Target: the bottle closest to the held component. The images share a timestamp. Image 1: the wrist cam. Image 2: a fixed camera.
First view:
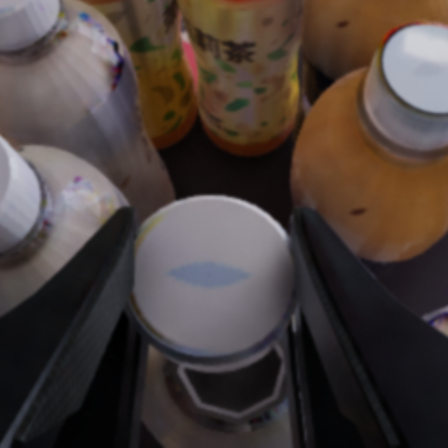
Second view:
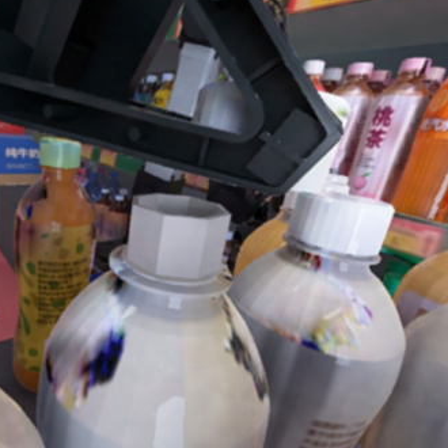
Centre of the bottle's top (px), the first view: (233, 366)
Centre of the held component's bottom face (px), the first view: (214, 296)
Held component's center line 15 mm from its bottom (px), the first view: (209, 279)
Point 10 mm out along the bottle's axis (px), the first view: (233, 365)
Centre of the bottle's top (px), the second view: (179, 204)
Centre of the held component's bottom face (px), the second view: (246, 178)
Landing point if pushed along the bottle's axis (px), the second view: (238, 213)
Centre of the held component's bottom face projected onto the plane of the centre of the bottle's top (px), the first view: (216, 302)

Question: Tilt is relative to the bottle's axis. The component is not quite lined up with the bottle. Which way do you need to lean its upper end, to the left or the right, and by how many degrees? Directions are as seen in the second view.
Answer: To the left, 3°

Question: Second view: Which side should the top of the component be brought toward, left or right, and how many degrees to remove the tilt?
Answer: Left, 3°
